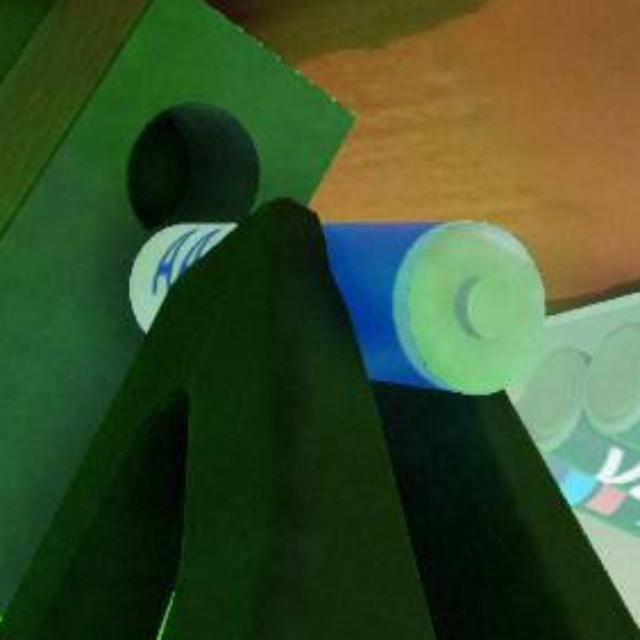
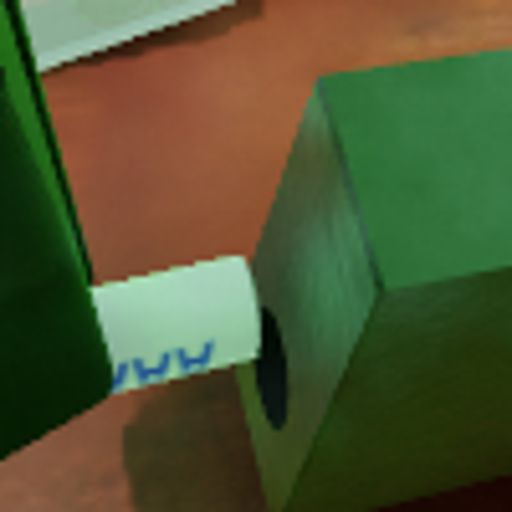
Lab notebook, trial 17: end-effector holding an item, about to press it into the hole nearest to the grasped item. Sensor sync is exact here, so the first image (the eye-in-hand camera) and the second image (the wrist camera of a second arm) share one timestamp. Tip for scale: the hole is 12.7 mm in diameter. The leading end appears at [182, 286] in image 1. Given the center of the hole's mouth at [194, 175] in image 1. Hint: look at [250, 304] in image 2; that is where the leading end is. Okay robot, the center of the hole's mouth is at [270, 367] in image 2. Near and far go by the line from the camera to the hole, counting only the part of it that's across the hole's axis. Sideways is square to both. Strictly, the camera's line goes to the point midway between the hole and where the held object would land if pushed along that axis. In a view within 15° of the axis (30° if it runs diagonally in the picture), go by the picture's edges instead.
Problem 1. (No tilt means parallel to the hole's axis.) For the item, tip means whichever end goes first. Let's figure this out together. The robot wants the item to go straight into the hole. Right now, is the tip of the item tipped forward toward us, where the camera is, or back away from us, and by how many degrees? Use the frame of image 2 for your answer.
Forward toward us, 4.7 degrees.

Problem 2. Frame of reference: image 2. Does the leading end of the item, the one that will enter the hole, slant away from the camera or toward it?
toward

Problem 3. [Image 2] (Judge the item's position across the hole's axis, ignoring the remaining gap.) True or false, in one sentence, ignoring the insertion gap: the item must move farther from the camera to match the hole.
True, it must move farther from the camera.

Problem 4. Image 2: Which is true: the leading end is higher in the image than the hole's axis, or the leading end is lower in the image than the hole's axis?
higher

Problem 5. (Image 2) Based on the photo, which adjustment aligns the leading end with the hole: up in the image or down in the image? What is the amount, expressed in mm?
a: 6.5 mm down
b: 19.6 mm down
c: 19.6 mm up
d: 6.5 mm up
a

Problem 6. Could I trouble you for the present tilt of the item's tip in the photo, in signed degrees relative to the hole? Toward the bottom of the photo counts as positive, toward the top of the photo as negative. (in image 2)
-2.3°

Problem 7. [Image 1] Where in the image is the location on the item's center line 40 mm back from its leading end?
[442, 304]

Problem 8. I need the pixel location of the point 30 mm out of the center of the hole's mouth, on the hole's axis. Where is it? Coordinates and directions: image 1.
[352, 195]

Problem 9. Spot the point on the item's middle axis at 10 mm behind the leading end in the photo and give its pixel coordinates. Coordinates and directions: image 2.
[155, 327]

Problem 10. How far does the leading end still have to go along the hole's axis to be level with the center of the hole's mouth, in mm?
3.0 mm

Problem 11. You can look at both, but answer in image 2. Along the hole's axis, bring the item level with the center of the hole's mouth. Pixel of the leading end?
[278, 299]

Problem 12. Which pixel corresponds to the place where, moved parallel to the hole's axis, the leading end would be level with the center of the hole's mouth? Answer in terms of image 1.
[169, 282]

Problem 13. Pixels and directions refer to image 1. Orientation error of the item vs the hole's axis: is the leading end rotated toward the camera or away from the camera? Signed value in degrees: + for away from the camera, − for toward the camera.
-1.8
